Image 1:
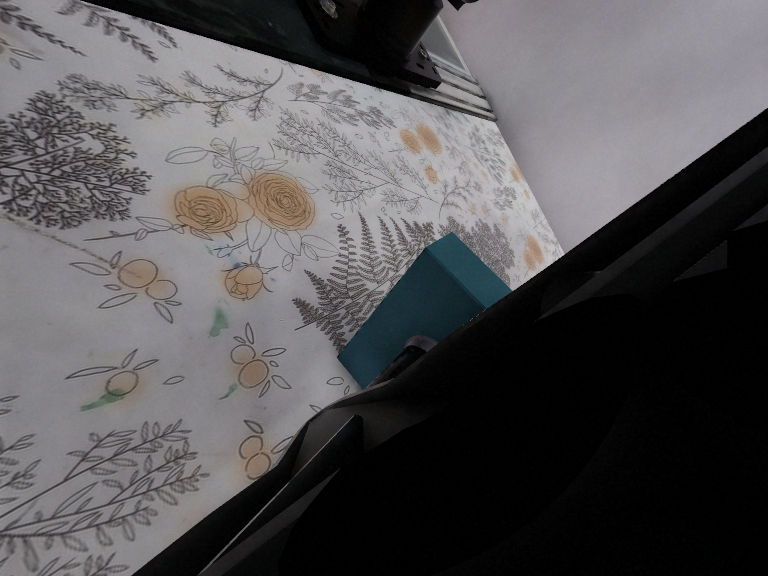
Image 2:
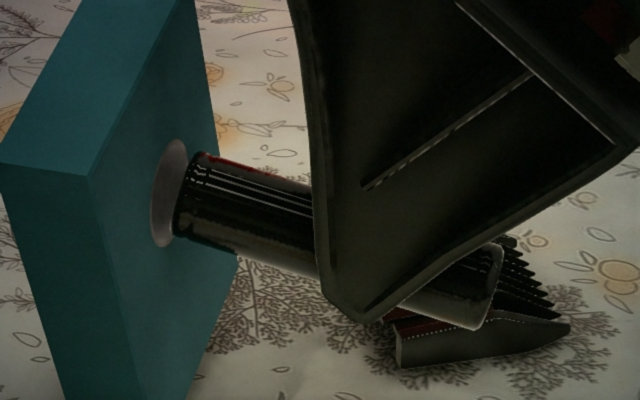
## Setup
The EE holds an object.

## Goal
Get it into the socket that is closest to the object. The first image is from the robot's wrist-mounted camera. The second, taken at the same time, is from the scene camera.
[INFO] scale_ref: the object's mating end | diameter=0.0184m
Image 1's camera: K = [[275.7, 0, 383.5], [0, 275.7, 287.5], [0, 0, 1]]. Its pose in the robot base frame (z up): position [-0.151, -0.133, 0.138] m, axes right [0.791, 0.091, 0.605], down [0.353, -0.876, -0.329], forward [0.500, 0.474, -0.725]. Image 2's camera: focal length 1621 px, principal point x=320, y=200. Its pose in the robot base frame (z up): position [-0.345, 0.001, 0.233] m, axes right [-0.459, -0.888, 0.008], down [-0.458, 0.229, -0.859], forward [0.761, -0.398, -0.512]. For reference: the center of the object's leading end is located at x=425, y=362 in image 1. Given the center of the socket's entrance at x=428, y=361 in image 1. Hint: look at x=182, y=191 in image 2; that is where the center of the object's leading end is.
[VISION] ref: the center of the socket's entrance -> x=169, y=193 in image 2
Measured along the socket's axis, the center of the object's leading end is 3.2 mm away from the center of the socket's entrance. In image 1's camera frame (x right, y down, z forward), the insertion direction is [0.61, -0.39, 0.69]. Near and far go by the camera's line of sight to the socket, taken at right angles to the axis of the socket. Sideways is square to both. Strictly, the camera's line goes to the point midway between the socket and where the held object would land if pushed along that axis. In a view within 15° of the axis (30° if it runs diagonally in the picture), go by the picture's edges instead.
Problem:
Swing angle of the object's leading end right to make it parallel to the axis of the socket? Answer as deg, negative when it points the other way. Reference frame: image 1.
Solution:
-1
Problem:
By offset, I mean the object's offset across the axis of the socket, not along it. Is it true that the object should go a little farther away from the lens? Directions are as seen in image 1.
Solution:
Yes
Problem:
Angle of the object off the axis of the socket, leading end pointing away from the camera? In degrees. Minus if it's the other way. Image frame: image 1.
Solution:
-15
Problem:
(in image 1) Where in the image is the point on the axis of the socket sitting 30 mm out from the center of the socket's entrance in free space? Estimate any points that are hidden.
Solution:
x=380, y=416
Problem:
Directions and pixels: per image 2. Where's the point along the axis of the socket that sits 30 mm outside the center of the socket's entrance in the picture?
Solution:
x=308, y=215
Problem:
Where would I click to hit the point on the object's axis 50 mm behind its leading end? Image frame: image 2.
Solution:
x=413, y=265
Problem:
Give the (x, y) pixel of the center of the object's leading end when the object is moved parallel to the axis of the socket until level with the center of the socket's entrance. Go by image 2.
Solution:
x=167, y=189
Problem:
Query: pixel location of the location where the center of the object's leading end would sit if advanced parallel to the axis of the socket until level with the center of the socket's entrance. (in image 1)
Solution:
x=430, y=357
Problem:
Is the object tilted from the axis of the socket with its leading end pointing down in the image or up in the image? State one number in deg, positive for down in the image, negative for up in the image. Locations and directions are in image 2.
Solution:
-9
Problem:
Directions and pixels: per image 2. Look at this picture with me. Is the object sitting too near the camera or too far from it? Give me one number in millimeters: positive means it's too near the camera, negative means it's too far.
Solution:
+1.8 mm
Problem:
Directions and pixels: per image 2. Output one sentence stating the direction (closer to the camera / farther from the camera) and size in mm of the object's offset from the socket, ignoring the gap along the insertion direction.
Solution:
The object is 1.8 mm closer to the camera.
